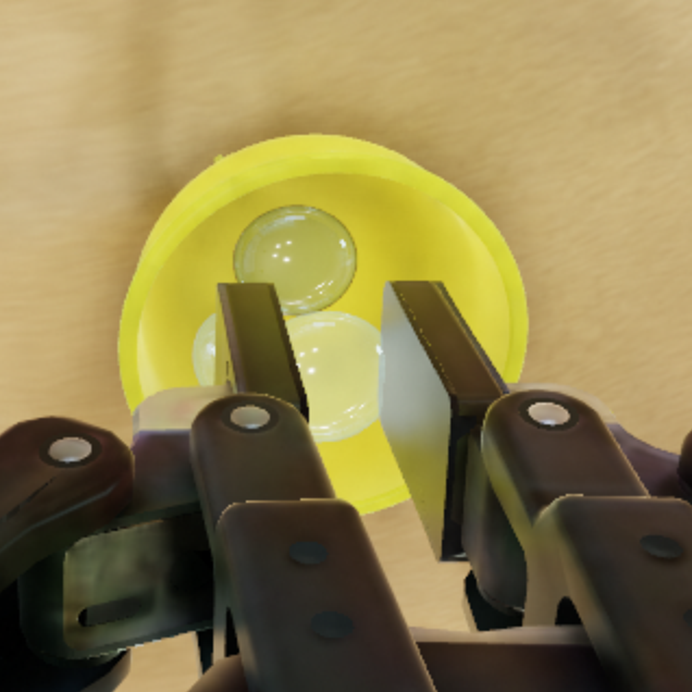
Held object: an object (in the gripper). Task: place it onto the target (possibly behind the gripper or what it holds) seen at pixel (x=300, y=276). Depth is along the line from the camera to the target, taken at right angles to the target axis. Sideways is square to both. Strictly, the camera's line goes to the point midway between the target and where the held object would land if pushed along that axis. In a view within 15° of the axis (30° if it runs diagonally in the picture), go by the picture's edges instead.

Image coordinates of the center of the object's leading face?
[320, 368]

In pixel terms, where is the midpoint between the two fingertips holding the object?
[325, 345]

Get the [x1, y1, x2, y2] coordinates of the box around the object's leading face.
[250, 306, 389, 428]

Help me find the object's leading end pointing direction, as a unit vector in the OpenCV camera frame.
[-0.03, -0.40, 0.92]

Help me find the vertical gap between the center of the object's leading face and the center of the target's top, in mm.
25.6 mm

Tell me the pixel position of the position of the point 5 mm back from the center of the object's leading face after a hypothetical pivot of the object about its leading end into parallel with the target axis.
[325, 385]

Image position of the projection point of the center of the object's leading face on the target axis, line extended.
[326, 348]

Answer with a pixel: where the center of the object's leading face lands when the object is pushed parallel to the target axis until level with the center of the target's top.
[294, 294]

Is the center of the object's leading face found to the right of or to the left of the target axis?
left

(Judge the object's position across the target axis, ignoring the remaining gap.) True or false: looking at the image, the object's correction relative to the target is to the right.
True

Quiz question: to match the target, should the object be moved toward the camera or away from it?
Toward it

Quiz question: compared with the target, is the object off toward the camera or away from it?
Away from it
